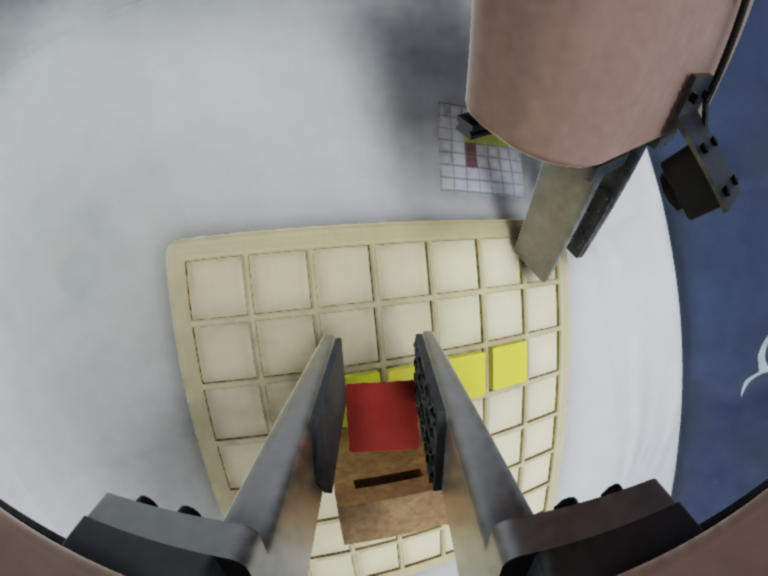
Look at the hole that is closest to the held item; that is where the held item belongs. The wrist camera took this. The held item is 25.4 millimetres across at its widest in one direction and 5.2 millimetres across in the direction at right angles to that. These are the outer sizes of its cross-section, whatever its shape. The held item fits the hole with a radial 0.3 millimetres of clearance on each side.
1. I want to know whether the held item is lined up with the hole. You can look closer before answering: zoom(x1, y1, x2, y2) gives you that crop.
zoom(290, 340, 460, 510)
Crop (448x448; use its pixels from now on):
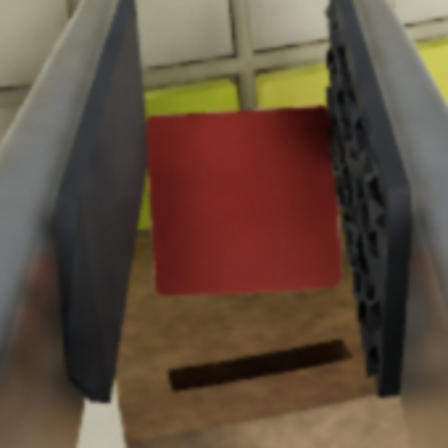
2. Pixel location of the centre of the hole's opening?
(260, 365)
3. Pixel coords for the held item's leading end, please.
(249, 290)
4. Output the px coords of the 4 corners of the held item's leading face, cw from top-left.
(160, 289), (340, 280), (343, 287), (155, 297)
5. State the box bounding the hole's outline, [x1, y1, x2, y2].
[166, 338, 353, 391]
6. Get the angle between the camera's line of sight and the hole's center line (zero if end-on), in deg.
56 degrees
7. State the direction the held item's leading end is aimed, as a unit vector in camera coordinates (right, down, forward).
[0.06, 0.96, -0.26]
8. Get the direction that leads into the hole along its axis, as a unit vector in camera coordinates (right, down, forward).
[0.08, 1.00, 0.06]
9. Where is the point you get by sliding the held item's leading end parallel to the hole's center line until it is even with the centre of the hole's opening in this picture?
(256, 365)
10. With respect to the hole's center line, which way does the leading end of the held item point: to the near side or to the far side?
near side
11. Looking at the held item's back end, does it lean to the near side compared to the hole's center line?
no
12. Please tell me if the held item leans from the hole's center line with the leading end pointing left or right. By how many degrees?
left, 1 degree
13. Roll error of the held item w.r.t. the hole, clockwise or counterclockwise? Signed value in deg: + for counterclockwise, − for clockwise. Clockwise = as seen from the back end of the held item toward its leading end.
-13
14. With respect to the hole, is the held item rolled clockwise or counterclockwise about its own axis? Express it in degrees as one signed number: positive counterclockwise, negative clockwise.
-13
